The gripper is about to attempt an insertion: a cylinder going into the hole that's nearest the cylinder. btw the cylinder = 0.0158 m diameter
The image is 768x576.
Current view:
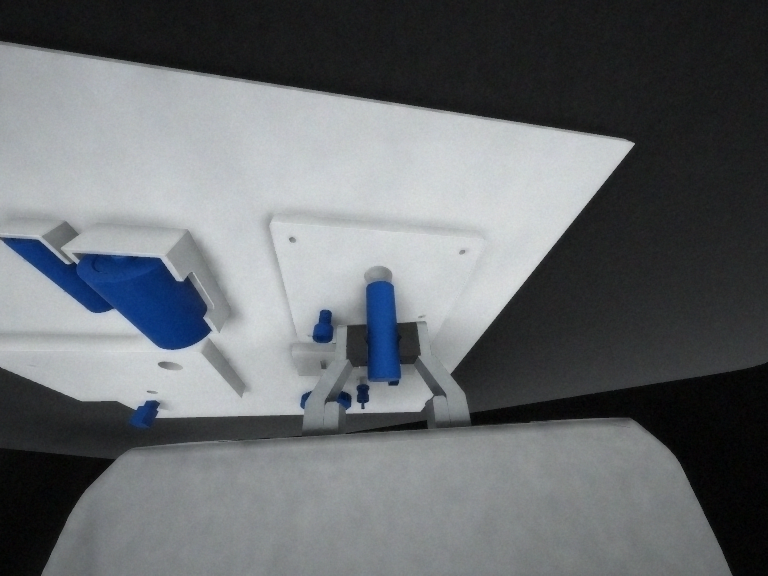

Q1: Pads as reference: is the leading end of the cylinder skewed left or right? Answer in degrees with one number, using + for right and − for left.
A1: 0
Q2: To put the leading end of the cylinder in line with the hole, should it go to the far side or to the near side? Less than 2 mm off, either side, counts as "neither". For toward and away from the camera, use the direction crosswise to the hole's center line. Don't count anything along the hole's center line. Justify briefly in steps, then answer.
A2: Leading end at [379, 287], hole at [378, 276]
Gap along the axis ≈ 9.7 mm
Pushed straight in, it lands at [379, 275]
Its miss has a component of 1.0 px to the near side
Scale that way ≈ 1.21 px/mm
Offset = 1.0 / 1.21 = 0.8 mm
Answer: neither
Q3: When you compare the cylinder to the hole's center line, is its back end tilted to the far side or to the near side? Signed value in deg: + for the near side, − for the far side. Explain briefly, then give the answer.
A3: Leading end at [379, 287]
30 mm back along its center line: [382, 339]
If it were straight, that would be at [382, 333]
The difference has a component of 8.3 px to the far side
At about 1.08 px/mm, that's 8.3 / 1.08 = 7.7 mm
Its back end leans asin(7.7 / 30) = 15° that way, so its leading end points to the near side
Answer: -15
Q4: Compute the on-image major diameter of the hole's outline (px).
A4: 28
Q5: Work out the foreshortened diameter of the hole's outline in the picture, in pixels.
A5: 20
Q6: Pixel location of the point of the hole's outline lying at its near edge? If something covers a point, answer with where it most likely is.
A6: [377, 266]
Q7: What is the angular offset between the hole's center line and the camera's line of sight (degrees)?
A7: 44
